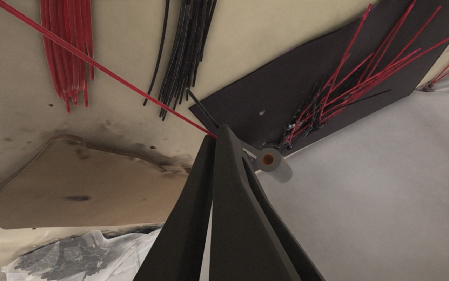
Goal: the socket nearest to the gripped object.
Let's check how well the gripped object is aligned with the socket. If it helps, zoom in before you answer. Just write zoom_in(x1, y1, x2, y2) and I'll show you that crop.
zoom_in(210, 120, 310, 220)
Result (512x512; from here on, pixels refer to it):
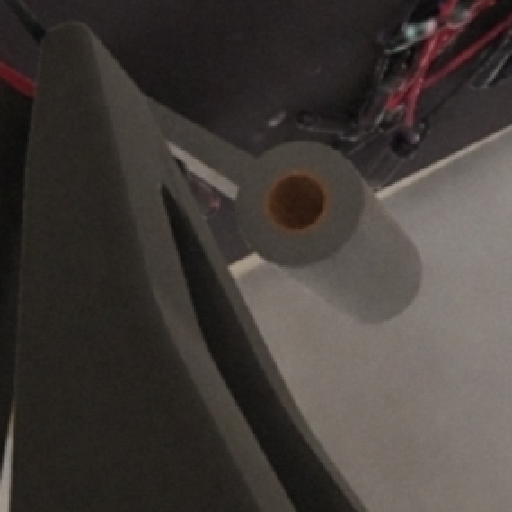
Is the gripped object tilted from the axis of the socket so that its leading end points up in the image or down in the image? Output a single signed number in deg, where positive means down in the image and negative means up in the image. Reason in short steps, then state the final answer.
Leading end at (207, 205)
30 mm back along its center line: (91, 127)
If it were straight, that would be at (97, 121)
The difference has a component of 5.3 px down in the image
At about 9.43 px/mm, that's 5.3 / 9.43 = 0.6 mm
Its tail end leans asin(0.6 / 30) = 1° that way, so its leading end points up in the image
So: -1
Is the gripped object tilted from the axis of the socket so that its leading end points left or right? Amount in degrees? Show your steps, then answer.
Leading end at (207, 205)
30 mm back along its center line: (91, 127)
If it were straight, that would be at (97, 121)
The difference has a component of 6.0 px left
At about 9.27 px/mm, that's 6.0 / 9.27 = 0.6 mm
Its tail end leans asin(0.6 / 30) = 1° that way, so its leading end points right
So: Right, 1°
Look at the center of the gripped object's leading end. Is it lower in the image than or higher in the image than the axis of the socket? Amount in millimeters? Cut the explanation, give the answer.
Lower, 2.5 mm
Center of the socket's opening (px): (296, 202)
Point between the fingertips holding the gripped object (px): (57, 80)
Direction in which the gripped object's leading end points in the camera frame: [0.49, 0.34, 0.80]
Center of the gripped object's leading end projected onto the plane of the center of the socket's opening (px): (238, 229)
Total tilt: 2°
